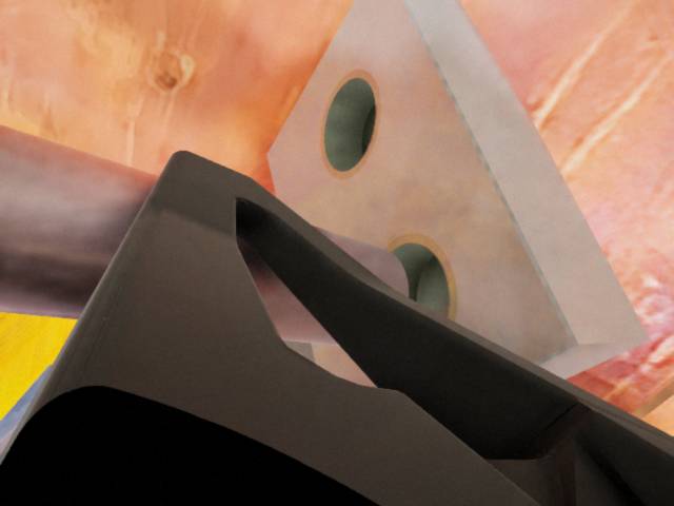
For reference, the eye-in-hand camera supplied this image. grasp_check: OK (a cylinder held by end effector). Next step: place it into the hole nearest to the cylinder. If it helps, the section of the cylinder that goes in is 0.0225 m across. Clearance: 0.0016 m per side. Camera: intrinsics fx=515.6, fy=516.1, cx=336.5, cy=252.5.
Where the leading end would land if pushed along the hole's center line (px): [400, 297]
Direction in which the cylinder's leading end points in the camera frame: [0.68, 0.19, 0.70]
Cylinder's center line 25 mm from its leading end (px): [281, 278]
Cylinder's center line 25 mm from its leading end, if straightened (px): [263, 294]
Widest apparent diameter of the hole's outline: 114 px
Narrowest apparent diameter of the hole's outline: 74 px
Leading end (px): [367, 296]
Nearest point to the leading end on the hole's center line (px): [374, 298]
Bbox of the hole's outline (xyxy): [374, 243, 449, 357]
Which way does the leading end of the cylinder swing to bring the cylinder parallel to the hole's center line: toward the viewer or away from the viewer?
Toward
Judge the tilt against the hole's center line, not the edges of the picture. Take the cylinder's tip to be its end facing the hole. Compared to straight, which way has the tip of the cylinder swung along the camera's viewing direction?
Away from the camera
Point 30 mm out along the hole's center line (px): [290, 297]
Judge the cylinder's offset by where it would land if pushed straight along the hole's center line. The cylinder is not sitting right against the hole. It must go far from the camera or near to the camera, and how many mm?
Near to the camera, by 3 mm.
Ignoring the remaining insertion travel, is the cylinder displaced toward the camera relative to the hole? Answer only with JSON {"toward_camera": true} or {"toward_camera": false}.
{"toward_camera": false}
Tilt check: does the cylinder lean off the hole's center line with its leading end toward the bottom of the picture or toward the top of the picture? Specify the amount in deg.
Down, 7.1 degrees
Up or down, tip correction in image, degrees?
Up 7.1°
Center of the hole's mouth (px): [408, 299]
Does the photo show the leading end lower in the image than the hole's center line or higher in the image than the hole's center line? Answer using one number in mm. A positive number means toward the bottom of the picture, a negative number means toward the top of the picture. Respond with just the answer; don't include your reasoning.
0
